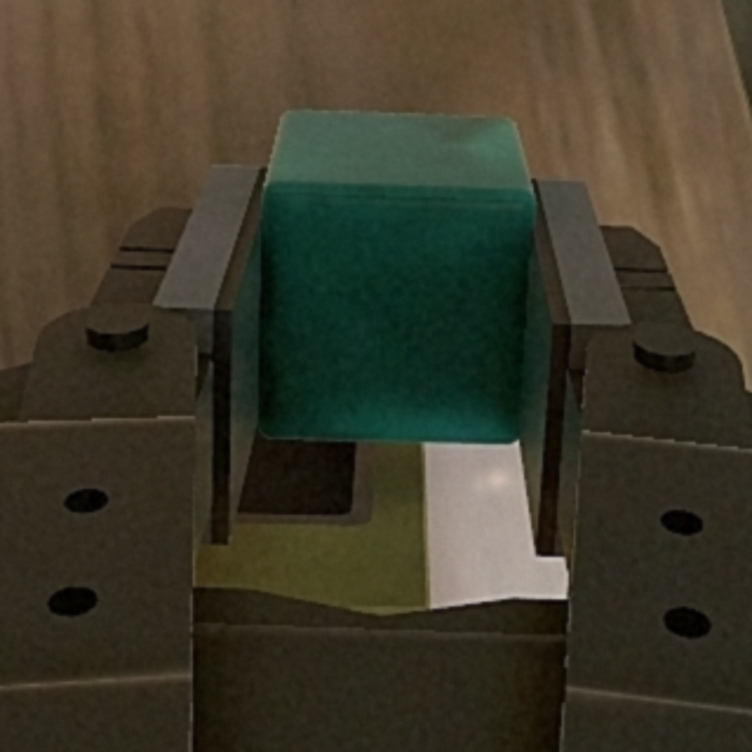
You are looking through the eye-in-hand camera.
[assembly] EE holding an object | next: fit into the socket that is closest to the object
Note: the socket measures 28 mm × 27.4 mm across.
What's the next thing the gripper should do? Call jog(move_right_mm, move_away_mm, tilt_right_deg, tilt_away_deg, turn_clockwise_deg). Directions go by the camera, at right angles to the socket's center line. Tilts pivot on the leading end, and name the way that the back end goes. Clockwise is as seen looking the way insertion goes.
jog(-17.4, -0.8, 0, 6, 1)

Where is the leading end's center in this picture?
[389, 385]

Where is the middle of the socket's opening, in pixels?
[223, 453]

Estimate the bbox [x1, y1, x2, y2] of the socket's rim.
[61, 399, 359, 516]

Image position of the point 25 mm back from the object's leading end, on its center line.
[399, 163]

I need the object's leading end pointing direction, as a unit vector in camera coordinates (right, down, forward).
[-0.05, 0.97, 0.24]

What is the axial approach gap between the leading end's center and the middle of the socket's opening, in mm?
7.3 mm

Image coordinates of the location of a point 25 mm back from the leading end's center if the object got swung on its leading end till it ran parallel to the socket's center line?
[398, 156]
